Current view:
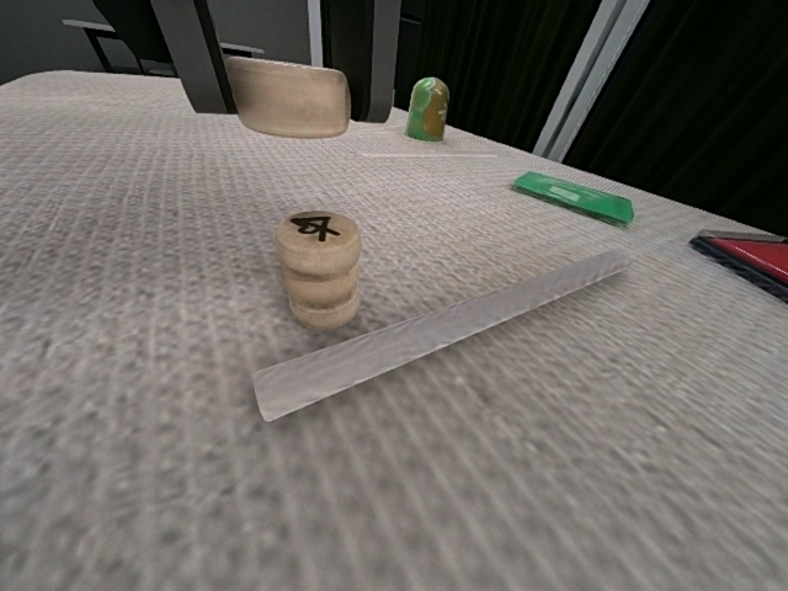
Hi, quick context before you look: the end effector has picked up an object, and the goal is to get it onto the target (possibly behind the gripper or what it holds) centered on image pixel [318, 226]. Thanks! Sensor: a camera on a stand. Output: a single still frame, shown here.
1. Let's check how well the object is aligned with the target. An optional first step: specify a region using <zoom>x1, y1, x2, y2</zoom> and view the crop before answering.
<zoom>150, 0, 450, 300</zoom>
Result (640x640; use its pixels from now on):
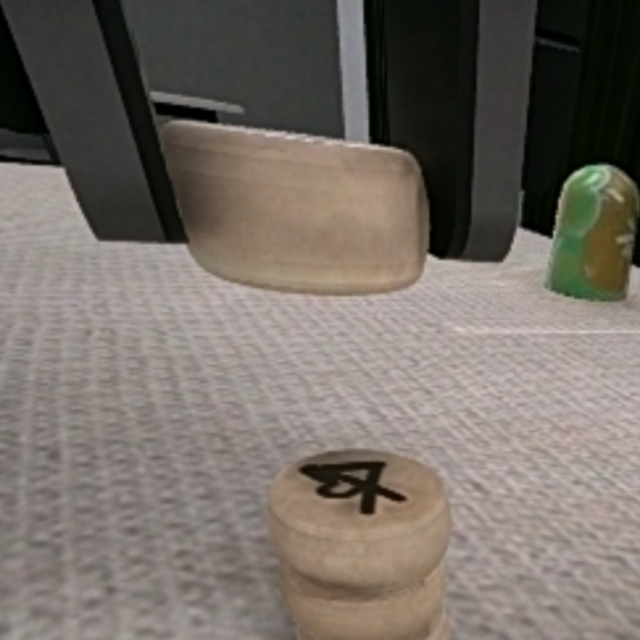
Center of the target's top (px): [359, 483]
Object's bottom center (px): [315, 274]
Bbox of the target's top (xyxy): [267, 445, 445, 530]
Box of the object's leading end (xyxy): [195, 253, 423, 300]
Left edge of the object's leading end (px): [195, 266]
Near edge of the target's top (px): [366, 530]
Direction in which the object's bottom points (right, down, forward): [-0.10, 0.72, 0.68]
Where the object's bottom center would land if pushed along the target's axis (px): [341, 465]

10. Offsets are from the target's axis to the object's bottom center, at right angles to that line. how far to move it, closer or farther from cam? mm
closer, 5.2 mm
